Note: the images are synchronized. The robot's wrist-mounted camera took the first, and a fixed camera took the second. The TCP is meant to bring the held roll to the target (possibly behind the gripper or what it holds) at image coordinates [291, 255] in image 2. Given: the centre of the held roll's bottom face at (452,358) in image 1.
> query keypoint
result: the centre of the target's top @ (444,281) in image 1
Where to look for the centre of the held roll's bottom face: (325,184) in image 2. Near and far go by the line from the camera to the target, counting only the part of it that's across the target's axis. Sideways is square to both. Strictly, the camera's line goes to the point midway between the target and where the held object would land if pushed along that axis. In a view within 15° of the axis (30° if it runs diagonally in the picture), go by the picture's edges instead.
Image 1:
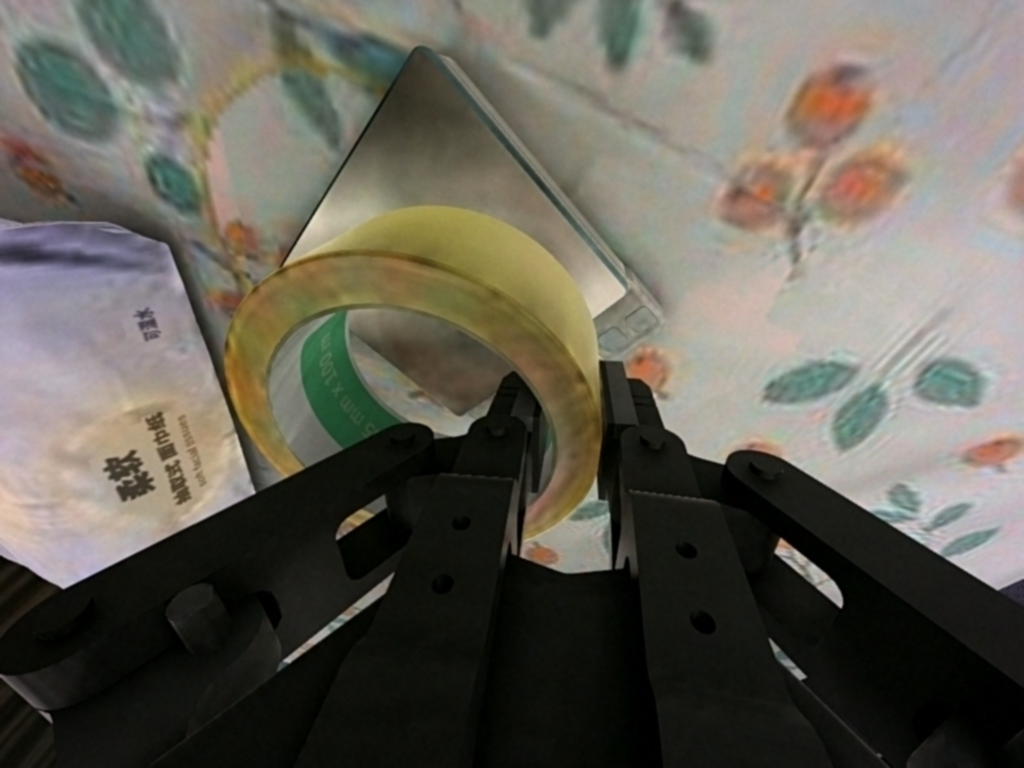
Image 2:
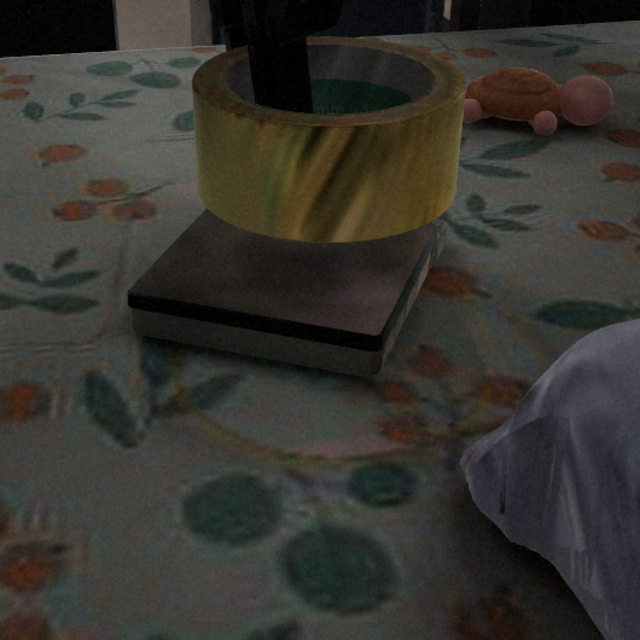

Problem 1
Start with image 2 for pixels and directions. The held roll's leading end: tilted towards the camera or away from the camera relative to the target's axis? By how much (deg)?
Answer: away, 1°

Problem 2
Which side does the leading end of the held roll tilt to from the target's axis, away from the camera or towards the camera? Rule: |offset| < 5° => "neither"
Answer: neither

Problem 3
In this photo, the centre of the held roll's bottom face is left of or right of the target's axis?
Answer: right

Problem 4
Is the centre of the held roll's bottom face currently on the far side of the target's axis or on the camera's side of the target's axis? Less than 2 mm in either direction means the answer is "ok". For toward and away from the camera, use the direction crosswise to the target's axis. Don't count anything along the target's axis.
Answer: far side

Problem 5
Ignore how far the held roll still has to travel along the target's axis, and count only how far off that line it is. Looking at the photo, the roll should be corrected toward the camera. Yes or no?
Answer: Yes
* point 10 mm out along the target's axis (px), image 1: (436,292)
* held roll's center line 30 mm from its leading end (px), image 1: (424,411)
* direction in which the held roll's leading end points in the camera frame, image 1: [0.15, -0.57, 0.80]
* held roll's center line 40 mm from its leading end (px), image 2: (328,83)
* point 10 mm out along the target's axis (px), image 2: (291,232)
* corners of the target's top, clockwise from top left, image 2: (220,190), (441,222), (382,339), (122,292)
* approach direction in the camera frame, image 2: [0.00, 0.83, 0.56]
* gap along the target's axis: 23.1 mm
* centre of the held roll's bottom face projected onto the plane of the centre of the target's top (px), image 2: (323,238)
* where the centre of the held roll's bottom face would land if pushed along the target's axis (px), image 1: (468,327)
